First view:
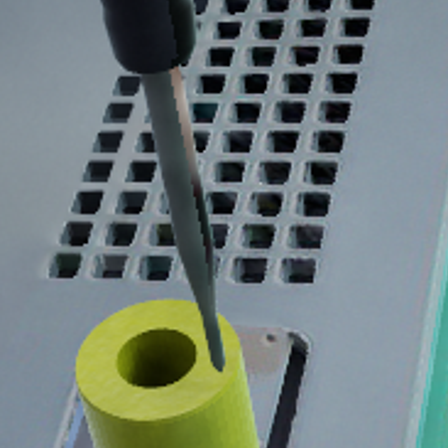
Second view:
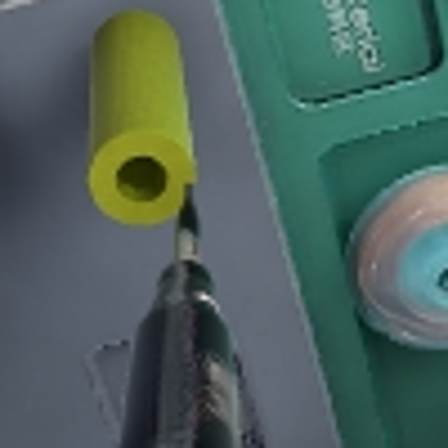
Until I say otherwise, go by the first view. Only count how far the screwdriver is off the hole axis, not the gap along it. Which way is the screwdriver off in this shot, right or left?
It's off to the right.
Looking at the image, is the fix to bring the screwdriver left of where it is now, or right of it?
The fix is to bring it left.
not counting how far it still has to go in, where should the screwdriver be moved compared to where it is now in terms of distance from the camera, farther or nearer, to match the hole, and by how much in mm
farther, 4.5 mm
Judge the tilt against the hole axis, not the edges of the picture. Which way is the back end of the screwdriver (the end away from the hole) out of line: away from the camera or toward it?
Away from the camera
